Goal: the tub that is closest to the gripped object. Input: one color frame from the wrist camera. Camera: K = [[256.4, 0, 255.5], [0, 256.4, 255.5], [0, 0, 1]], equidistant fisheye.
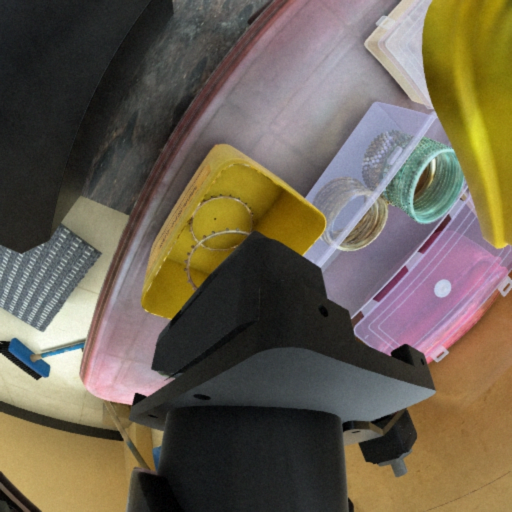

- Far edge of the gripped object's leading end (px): (239, 301)
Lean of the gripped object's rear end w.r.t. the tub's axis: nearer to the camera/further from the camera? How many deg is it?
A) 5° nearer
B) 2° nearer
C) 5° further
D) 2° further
A
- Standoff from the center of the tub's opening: 8.1 mm
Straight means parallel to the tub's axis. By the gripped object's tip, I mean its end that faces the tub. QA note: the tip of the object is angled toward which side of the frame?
Right
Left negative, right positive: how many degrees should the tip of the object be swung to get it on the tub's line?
-6°
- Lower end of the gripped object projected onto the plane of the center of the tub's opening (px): (228, 260)
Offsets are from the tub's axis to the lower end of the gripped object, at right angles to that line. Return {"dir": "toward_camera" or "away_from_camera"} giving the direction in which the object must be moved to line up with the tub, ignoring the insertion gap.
{"dir": "away_from_camera"}
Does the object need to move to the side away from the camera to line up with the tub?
Yes
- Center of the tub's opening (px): (229, 267)
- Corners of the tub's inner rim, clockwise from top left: (233, 154), (330, 222), (228, 333), (137, 307)
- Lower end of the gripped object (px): (230, 268)
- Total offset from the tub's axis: 5.5 mm
